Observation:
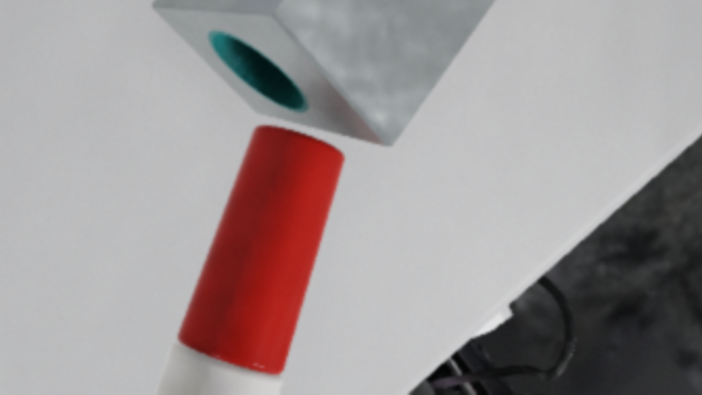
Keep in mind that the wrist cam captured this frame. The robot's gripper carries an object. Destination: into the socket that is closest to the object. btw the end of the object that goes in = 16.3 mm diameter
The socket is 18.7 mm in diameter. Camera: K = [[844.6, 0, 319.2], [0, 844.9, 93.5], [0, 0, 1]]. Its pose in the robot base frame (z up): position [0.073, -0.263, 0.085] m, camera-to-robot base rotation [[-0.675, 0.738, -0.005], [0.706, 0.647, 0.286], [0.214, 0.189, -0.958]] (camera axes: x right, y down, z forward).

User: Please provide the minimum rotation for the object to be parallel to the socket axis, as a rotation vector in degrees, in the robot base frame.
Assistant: [6, 2, -18]
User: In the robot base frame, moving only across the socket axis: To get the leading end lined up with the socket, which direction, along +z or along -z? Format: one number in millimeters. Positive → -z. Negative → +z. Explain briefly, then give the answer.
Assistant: Move right ≈ -12.2 mm, along [-0.08, 0.96, 0.26]
Move to the far side ≈ 2.5 mm, along [0.30, 0.27, -0.92]
z: -12.2 × 0.26 + 2.5 × -0.92 = -5.5 mm
So: 5.5
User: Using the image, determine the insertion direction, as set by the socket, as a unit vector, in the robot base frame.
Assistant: [-0.95, 0.00, -0.31]
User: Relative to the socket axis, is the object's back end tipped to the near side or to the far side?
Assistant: Far side
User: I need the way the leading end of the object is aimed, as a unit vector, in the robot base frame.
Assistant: [-0.89, -0.32, -0.33]
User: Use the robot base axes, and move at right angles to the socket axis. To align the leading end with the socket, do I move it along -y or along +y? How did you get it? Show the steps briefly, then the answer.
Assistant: Move right ≈ -12.2 mm, along [-0.08, 0.96, 0.26]
Move to the far side ≈ 2.5 mm, along [0.30, 0.27, -0.92]
y: -12.2 × 0.96 + 2.5 × 0.27 = -11.0 mm
So: -y
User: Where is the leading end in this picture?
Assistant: (300, 140)
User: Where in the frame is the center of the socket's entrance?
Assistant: (257, 72)
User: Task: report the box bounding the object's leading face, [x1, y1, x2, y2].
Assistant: [255, 123, 346, 157]
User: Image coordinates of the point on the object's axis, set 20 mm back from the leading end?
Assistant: (260, 261)
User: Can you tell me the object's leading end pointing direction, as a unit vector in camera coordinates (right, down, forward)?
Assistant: [0.30, -0.92, 0.23]
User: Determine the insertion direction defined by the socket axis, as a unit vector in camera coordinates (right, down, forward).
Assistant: [0.58, -0.76, 0.30]
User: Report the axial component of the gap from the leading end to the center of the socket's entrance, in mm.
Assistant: 5.3 mm
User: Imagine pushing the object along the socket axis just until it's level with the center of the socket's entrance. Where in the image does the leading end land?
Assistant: (319, 115)
